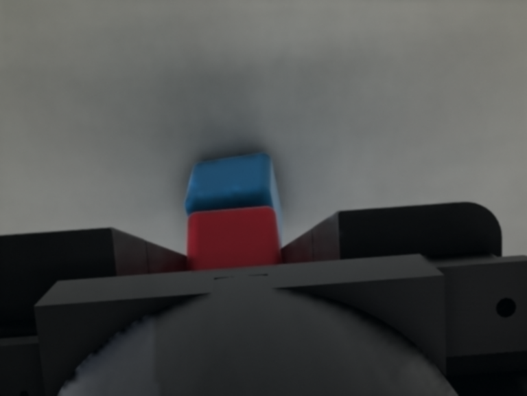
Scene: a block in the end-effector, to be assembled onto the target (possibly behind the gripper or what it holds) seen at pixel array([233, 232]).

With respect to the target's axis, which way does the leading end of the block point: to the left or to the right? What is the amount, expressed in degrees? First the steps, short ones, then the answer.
Leading end at (234, 238)
10 mm back along its center line: (235, 263)
If it were straight, that would be at (232, 258)
The difference has a component of 4.0 px to the right
At about 3.54 px/mm, that's 4.0 / 3.54 = 1.1 mm
Its rear end leans asin(1.1 / 10) = 6° that way, so its leading end points to the left
Final answer: 6° left
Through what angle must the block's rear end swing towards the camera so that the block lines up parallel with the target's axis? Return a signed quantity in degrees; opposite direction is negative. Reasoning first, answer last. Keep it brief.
If it were straight, the block would be seen about 35° from end-on
It's seen about 45° from end-on
Its rear end leans 45 - 35 = 10° further from the camera, so its leading end points nearer to the camera
Final answer: 10
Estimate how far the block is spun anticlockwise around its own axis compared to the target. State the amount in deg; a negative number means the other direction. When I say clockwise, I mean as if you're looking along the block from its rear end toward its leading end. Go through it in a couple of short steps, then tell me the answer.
Across its leading end, its midline runs from (193, 241) to (275, 234)
Matched to the target, that would run from (194, 245) to (274, 230)
So it's rolled about 8° clockwise
Final answer: -8
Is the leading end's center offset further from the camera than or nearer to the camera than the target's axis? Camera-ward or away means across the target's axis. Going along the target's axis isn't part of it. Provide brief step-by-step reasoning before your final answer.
Leading end at (234, 238), target at (233, 232)
Gap along the axis ≈ 5.5 mm
Pushed straight on, it lands at (235, 227)
Its miss has a component of 4.9 px nearer to the camera
Scale that way ≈ 2.72 px/mm
Offset = 4.9 / 2.72 = 1.8 mm
Final answer: Nearer
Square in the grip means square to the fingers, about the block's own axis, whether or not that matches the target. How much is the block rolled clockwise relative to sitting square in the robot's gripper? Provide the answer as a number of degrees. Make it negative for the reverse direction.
-1
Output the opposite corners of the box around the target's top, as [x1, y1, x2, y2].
[183, 191, 281, 269]
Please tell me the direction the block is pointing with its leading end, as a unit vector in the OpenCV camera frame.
[-0.07, -0.66, 0.74]
